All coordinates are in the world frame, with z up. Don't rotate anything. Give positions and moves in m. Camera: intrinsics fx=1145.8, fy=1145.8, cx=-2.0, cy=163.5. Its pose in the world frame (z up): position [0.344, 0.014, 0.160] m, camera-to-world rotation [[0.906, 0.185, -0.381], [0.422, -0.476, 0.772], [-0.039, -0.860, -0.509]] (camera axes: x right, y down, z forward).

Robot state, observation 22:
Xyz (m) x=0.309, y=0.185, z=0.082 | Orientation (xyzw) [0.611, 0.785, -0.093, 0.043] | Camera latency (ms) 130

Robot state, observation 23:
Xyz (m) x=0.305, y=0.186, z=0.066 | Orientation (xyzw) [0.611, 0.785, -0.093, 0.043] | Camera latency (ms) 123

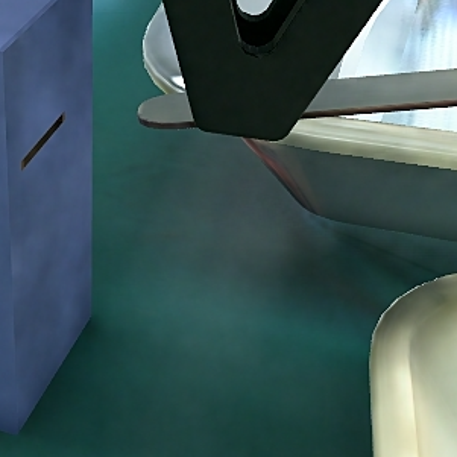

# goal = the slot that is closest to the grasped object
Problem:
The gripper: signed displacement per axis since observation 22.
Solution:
x=-0.004, y=0.001, z=-0.016
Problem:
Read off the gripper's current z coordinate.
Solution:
0.066
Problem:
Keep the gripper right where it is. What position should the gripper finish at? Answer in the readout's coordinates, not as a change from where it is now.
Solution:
x=0.305, y=0.186, z=0.066
